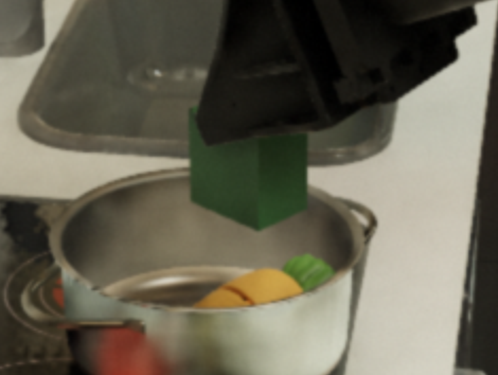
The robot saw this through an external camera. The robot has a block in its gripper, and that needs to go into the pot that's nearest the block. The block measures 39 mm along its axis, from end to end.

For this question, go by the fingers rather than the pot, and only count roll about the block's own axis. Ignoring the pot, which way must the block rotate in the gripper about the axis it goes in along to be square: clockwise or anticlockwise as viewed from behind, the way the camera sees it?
anticlockwise
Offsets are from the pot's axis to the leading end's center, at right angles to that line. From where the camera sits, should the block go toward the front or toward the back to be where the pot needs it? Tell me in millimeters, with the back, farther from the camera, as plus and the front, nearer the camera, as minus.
+7.4 mm
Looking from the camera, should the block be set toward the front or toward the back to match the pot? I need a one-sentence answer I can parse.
It should be set toward the back.
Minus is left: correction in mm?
-15.9 mm
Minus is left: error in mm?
15.9 mm
